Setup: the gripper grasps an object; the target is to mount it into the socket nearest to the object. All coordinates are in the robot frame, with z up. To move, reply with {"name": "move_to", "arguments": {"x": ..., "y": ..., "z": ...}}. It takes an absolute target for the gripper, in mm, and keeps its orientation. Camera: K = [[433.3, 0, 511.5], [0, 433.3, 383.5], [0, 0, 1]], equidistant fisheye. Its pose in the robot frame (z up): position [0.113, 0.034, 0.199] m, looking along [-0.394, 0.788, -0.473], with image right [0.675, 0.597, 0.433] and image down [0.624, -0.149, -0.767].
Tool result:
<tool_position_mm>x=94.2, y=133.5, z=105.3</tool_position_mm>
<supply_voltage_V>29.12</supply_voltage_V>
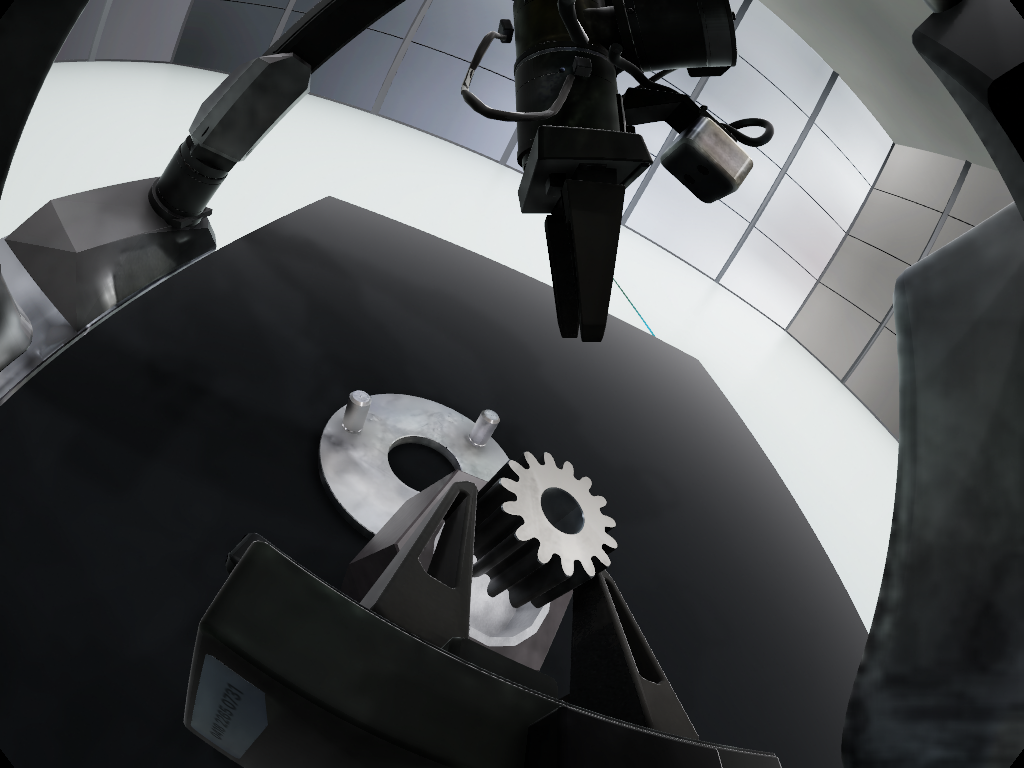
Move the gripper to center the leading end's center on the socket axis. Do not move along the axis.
{"name": "move_to", "arguments": {"x": 100.1, "y": 134.4, "z": 103.0}}
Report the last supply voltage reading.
29.12 V
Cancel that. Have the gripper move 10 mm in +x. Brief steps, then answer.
Now at x=94.2, y=133.5, z=105.3
Move by x=10.0, y=0.0, z=0.0
x: 94.2 + 10.0 = 104.2
y: 133.5 + 0.0 = 133.5
z: 105.3 + 0.0 = 105.3
Final answer: {"name": "move_to", "arguments": {"x": 104.2, "y": 133.5, "z": 105.3}}
